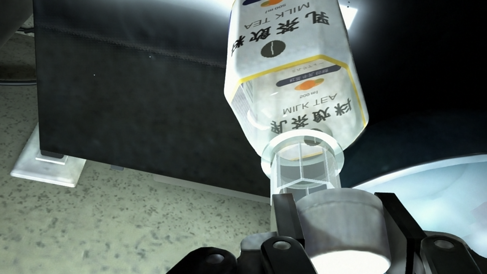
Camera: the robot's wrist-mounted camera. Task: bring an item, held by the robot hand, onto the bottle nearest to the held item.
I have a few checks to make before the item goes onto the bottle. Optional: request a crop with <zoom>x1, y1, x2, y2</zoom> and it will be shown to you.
<zoom>200, 34, 440, 274</zoom>
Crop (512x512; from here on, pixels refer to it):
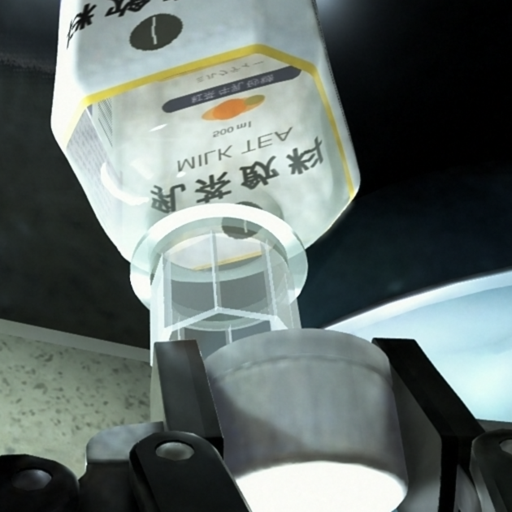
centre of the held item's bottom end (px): (290,373)
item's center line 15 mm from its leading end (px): (301,459)
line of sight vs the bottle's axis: 51 deg
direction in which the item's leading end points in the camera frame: [0.01, -0.82, 0.58]
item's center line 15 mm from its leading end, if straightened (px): (301,450)
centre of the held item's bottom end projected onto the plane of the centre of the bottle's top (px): (286,343)
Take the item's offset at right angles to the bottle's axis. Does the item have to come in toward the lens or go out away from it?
out
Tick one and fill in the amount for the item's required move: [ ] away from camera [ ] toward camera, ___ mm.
Away from camera, 2.6 mm
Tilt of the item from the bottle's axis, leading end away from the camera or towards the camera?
towards
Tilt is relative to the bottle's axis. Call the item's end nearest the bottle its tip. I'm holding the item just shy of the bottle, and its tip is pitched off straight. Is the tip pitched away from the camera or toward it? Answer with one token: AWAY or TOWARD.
TOWARD
